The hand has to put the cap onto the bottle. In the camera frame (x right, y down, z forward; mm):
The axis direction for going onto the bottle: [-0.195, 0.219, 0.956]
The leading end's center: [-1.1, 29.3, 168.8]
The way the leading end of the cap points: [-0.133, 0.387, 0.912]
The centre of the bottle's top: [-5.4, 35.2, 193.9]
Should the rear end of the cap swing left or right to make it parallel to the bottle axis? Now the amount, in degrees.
right, 3°

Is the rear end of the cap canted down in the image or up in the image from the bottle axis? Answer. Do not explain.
up

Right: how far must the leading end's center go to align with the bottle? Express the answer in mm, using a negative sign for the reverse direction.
+0.8
